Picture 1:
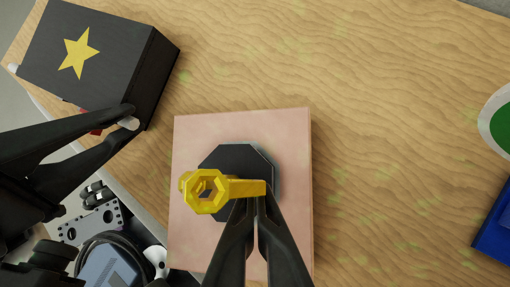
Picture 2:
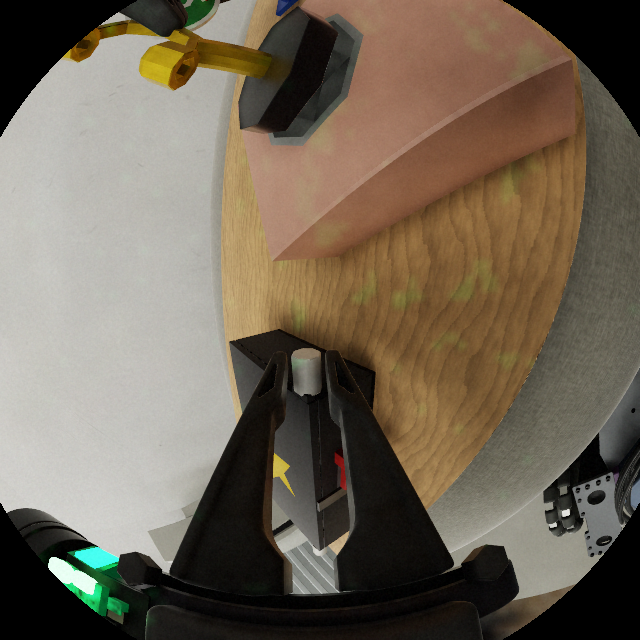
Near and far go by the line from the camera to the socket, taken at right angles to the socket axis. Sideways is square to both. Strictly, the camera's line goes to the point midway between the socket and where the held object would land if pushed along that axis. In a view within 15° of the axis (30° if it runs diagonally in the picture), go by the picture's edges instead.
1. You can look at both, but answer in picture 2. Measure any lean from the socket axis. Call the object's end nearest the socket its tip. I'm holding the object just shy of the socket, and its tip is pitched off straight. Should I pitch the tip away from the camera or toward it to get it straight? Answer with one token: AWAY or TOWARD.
AWAY

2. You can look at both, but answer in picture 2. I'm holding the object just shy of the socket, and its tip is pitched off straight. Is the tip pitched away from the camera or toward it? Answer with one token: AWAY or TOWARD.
TOWARD
